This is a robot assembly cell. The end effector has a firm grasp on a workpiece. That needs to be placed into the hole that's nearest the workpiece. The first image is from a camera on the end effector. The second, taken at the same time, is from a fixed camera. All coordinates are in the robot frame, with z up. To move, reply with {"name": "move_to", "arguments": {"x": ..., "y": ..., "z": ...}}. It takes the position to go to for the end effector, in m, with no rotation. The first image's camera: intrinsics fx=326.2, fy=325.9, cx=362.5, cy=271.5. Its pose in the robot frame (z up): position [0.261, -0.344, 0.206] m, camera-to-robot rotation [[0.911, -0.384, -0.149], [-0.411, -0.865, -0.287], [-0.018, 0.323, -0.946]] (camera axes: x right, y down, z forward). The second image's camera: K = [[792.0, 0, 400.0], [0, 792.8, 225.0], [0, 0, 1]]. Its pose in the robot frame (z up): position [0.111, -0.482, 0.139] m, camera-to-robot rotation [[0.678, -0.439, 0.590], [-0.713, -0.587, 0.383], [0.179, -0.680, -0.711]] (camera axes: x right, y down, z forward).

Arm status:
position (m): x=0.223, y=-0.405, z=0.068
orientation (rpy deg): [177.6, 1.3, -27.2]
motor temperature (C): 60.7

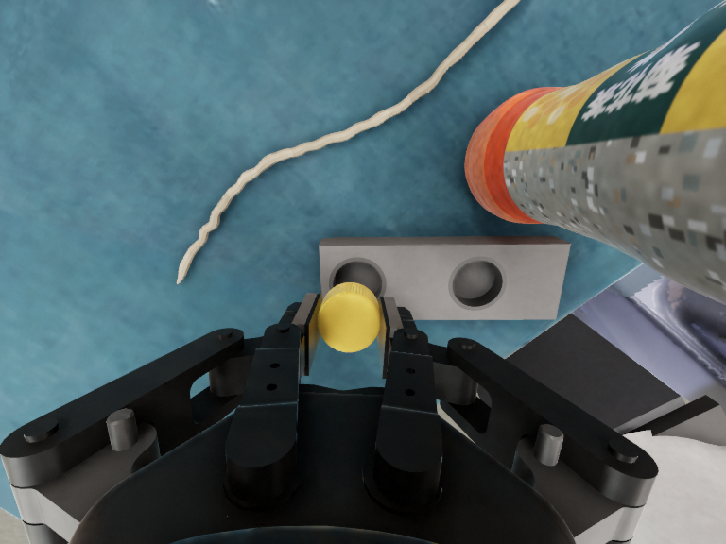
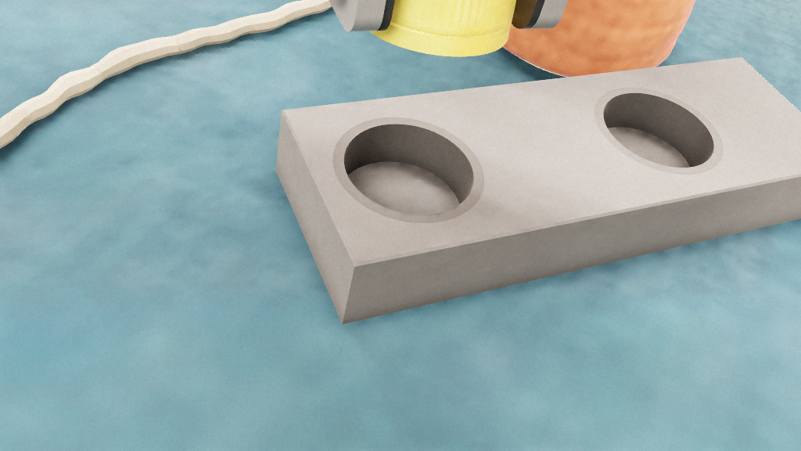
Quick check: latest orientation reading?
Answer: [177.6, 1.3, -27.2]
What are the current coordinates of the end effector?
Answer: x=0.223, y=-0.405, z=0.068
